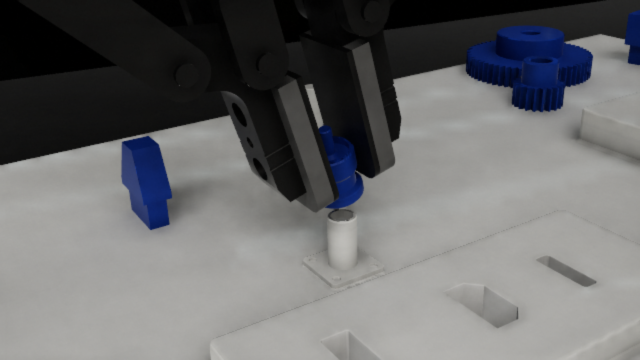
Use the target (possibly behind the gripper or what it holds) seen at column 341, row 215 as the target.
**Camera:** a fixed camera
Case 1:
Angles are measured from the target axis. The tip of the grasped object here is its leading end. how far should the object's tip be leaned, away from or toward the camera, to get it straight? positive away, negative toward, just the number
-14.6°

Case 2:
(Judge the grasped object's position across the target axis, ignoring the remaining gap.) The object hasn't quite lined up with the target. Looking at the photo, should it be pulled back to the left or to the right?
It should be pulled back to the right.

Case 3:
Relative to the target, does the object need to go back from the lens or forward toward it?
Forward toward the lens, 2.0 mm.

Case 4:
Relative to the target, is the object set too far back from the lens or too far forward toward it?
Too far back from the lens, 2.0 mm.

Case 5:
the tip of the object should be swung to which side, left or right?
left

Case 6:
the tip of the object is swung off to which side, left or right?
right

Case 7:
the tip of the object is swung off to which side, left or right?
right
